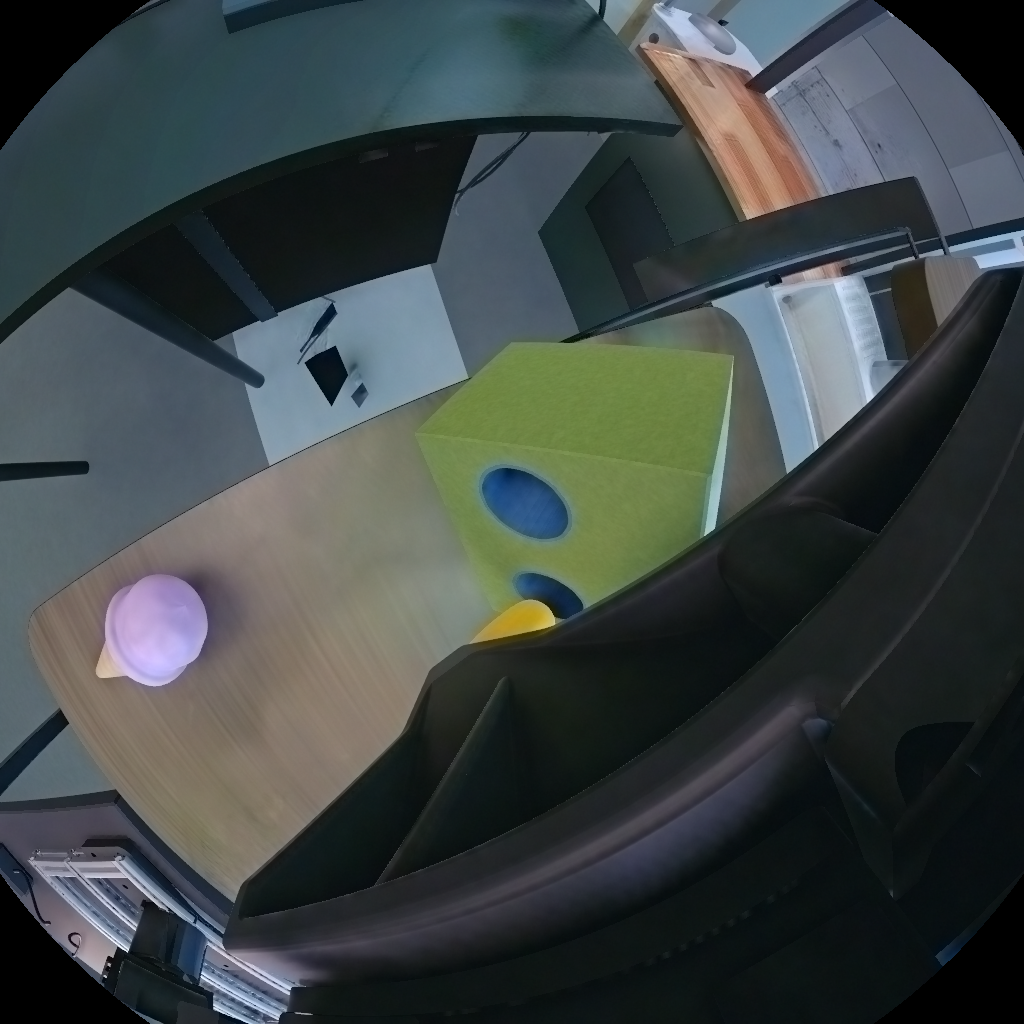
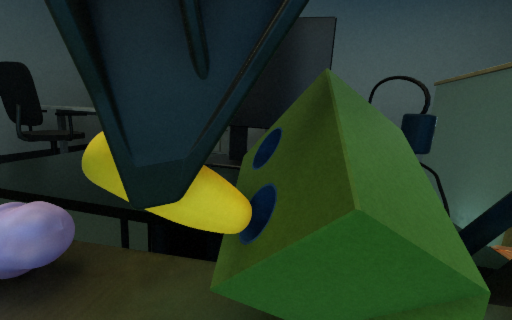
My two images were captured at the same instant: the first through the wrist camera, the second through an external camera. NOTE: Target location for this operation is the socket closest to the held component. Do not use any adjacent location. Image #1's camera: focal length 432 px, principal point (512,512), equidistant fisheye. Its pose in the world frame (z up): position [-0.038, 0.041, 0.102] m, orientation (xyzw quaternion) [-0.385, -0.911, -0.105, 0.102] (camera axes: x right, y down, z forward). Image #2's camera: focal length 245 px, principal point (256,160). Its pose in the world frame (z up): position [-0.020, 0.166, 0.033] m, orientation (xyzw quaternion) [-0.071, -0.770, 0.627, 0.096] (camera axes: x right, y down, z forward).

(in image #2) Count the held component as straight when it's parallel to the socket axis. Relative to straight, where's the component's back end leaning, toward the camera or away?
It's leaning away from the camera.
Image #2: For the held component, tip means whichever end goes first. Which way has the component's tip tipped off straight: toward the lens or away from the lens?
Toward the lens, by 6.6°.
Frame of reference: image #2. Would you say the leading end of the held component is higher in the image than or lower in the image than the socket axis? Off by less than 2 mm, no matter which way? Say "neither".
Lower
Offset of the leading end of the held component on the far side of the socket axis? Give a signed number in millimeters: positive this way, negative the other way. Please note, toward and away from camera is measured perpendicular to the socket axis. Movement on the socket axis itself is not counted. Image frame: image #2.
-1
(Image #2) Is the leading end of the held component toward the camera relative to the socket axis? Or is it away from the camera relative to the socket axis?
Toward
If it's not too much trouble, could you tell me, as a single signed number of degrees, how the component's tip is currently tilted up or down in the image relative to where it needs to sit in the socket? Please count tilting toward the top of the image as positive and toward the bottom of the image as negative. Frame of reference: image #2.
+2.2°
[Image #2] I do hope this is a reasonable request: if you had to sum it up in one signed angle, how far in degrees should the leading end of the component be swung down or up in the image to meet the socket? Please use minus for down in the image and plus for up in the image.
-2.2°
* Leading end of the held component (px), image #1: (543,606)
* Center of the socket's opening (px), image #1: (548,597)
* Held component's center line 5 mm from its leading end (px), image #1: (533,620)
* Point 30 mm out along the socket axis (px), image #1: (494,696)
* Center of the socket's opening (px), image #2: (256,212)
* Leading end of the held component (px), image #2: (248,220)
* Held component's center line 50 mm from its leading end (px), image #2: (91,147)
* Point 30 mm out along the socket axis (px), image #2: (172,167)
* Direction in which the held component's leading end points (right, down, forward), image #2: [0.87, 0.46, 0.20]
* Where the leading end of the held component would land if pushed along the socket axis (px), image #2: (252,222)
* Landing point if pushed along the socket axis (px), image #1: (545,602)
